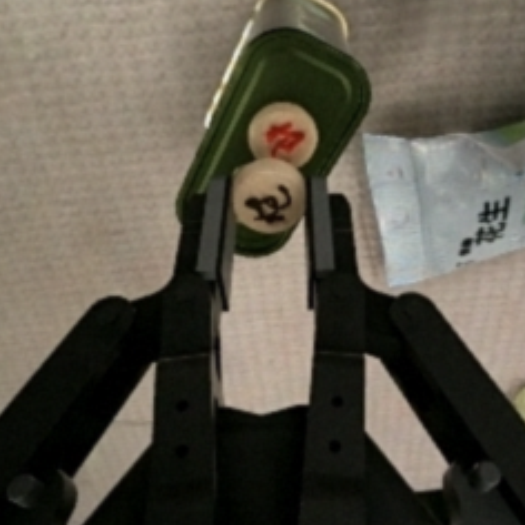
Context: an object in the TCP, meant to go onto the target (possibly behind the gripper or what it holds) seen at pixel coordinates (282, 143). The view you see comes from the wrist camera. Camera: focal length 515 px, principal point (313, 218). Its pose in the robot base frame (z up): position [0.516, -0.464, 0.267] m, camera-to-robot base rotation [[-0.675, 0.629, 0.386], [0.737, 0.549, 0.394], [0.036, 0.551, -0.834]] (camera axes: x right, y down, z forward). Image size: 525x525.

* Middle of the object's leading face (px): (270, 188)
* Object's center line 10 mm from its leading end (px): (269, 204)
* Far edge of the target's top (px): (281, 172)
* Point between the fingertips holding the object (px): (268, 210)
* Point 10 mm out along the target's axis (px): (282, 155)
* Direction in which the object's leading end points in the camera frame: [-0.04, -0.55, 0.83]
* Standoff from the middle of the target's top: 17.7 mm
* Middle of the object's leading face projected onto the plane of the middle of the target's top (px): (271, 163)
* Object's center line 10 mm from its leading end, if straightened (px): (269, 204)

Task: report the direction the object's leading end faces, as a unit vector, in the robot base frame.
[0.00, 0.00, -1.00]

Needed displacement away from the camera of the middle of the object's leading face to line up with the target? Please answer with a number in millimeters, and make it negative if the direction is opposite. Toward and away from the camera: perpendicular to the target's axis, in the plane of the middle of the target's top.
-8.5

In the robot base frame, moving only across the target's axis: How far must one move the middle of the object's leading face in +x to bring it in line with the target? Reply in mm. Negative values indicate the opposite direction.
-8.9

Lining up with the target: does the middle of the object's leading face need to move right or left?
Right

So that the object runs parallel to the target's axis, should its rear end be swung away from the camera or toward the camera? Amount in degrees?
0 degrees

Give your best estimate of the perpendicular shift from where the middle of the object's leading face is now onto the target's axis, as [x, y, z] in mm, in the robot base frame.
[-8.9, -2.4, 0.0]

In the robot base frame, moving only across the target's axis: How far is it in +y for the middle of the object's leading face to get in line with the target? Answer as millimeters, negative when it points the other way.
-2.4
